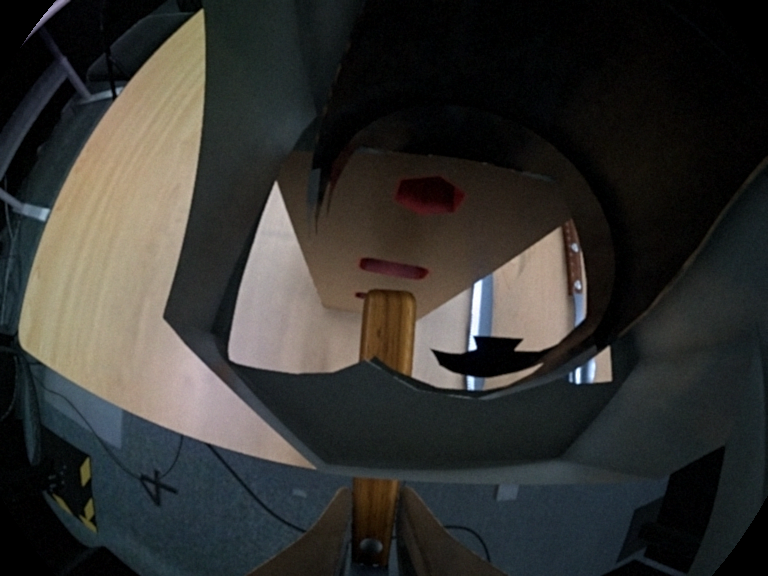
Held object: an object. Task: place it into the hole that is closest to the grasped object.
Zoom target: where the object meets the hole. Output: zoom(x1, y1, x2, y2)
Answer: zoom(300, 200, 490, 390)
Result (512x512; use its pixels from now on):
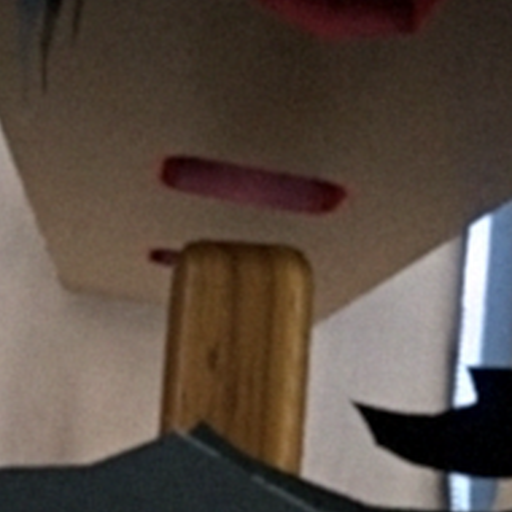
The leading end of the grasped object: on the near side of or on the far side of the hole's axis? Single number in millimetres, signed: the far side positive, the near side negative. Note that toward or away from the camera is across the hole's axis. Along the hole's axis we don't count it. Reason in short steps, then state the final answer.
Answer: Leading end at (244, 243), hole at (251, 187)
Gap along the axis ≈ 6.1 mm
Pushed straight in, it lands at (251, 199)
Its miss has a component of 12.0 px to the far side
Scale that way ≈ 2.49 px/mm
Offset = 12.0 / 2.49 = 4.8 mm
Answer: 4.8
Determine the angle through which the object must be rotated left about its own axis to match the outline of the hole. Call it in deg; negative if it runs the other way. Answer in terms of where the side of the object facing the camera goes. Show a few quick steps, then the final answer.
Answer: Across its leading end, its midline runs from (184, 239) to (305, 248)
Matched to the hole, that would run from (184, 237) to (303, 250)
So it's rolled about 7° left
Answer: -7
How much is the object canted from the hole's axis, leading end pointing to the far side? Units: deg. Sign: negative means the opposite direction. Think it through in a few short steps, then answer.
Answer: If it were straight, the object would be seen about 75° from end-on
It's seen about 73° from end-on
Its rear end leans 75 - 73 = 2° to the near side, so its leading end points to the far side
Answer: 2
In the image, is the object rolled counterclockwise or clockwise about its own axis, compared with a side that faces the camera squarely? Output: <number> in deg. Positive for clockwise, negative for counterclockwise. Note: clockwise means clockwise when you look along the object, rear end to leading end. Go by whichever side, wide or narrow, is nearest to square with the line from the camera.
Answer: 0
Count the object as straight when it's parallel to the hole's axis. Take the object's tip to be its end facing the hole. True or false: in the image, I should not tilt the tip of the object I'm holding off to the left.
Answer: True
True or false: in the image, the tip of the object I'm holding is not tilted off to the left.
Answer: False
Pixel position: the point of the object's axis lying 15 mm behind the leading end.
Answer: (236, 359)
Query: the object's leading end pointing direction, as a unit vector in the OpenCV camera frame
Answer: [0.07, -0.95, 0.30]
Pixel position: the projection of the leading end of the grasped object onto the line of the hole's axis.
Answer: (244, 233)
